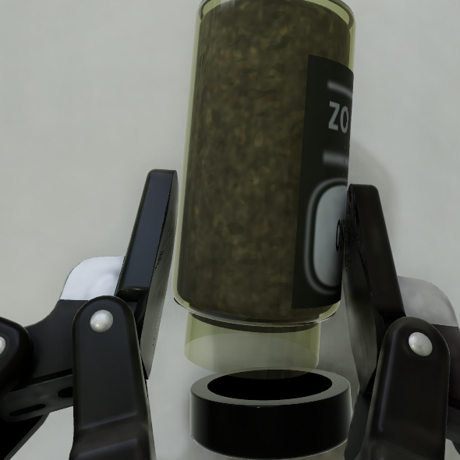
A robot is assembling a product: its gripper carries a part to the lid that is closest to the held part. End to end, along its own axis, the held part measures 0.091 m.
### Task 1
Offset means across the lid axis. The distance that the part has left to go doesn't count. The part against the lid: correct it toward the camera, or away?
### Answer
away
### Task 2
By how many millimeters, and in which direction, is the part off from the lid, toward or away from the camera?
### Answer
14.2 mm toward the camera
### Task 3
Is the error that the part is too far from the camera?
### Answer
No
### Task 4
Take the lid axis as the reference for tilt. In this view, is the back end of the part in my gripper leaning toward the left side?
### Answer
No
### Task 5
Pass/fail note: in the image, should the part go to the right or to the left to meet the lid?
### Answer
To the right
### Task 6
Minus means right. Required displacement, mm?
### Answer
-4.8 mm
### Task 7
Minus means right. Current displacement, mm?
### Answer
4.8 mm
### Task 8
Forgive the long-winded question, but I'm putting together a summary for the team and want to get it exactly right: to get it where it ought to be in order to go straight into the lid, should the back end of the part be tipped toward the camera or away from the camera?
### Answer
Away
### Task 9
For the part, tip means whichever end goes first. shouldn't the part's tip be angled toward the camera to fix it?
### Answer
yes
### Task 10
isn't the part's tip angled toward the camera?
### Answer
no
